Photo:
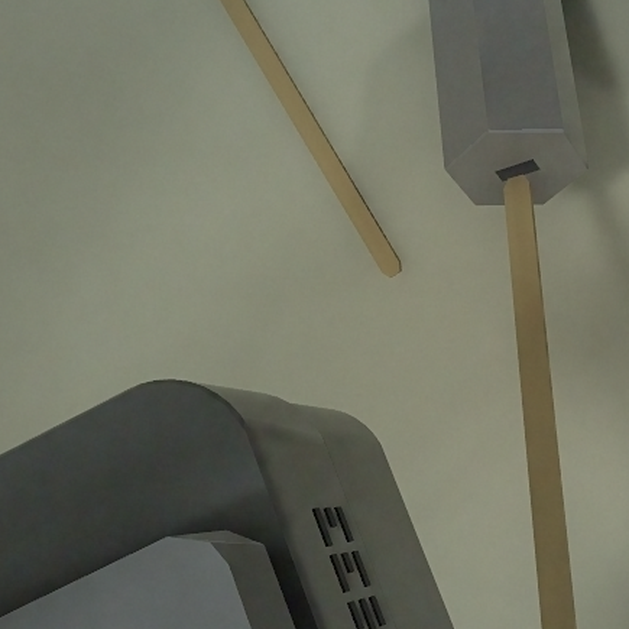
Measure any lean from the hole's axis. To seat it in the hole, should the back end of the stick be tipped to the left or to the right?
right
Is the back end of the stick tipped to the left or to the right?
left
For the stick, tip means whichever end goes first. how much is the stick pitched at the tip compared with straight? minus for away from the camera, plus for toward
-2°
